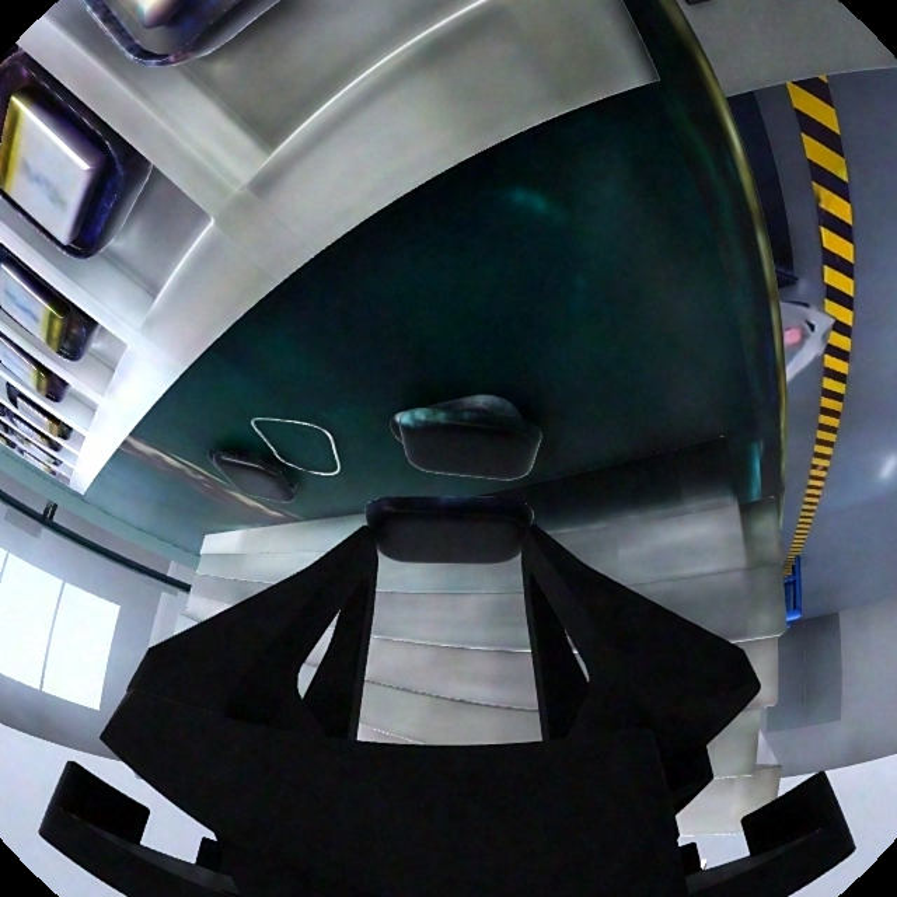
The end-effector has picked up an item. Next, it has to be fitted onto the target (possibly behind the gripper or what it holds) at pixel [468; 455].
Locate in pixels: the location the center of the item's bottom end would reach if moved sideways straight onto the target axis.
[457, 538]
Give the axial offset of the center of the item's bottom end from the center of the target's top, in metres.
0.0292 m
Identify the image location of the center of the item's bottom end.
[449, 531]
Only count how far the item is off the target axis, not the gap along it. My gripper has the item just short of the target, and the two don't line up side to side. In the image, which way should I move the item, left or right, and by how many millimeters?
Right, 2.7 mm
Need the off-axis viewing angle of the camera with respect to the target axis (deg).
61°
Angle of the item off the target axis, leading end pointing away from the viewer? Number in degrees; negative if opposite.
8
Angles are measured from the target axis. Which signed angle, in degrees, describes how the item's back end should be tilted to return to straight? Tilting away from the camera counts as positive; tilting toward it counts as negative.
+8°
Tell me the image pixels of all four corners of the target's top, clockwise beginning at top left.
[398, 420], [540, 433], [524, 484], [411, 472]
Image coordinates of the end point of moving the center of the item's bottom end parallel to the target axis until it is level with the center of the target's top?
[461, 445]
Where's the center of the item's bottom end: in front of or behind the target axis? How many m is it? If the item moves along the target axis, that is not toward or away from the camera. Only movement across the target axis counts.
In front, 0.0062 m
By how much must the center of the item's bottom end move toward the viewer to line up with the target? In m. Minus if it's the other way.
-0.0062
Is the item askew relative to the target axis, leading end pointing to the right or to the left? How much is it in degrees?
Left, 6°
